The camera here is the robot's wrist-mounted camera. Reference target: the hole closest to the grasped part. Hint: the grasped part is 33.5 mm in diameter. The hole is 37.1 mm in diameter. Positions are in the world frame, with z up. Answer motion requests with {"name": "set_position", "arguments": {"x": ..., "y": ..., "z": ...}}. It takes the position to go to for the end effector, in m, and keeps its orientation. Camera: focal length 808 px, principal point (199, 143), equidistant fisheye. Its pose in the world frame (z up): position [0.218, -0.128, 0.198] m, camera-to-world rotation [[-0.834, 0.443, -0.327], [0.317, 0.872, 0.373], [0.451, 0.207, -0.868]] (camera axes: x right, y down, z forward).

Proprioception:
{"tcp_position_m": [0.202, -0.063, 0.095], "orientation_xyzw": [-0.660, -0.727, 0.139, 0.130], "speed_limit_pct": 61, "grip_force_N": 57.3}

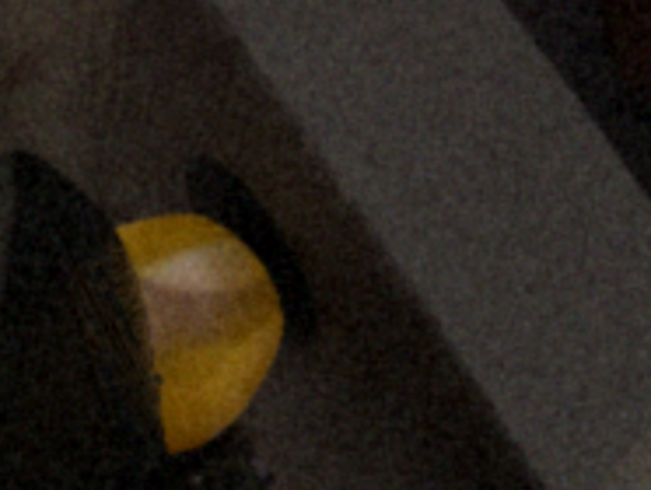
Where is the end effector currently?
[0.202, -0.063, 0.095]
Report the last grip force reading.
57.3 N
